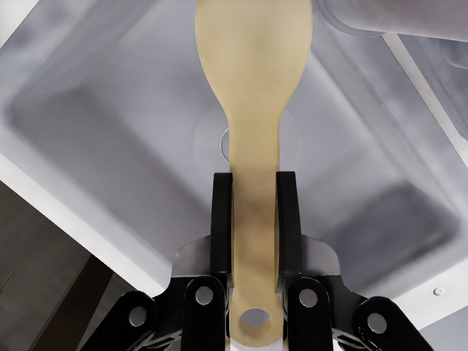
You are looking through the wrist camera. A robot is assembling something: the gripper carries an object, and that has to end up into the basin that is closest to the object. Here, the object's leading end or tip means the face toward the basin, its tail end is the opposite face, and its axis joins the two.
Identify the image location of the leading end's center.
[252, 169]
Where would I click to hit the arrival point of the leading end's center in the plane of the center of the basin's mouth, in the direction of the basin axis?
[249, 132]
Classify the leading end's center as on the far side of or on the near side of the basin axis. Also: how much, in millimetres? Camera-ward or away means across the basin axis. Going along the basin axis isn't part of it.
near side, 25.7 mm
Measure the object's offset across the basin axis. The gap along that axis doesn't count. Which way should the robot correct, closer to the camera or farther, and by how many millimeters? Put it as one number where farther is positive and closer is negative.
+25.7 mm
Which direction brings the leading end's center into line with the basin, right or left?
left
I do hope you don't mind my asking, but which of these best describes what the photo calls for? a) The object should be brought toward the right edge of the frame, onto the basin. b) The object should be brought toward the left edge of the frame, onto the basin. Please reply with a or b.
b
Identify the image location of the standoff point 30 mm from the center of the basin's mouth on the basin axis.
[250, 205]
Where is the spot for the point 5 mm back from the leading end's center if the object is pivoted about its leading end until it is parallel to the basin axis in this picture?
[253, 174]
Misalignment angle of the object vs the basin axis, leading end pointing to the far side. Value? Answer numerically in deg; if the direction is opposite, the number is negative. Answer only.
8
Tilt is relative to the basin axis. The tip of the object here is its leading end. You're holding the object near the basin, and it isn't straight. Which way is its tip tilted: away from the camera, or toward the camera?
away
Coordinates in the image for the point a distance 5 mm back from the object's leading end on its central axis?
[253, 172]
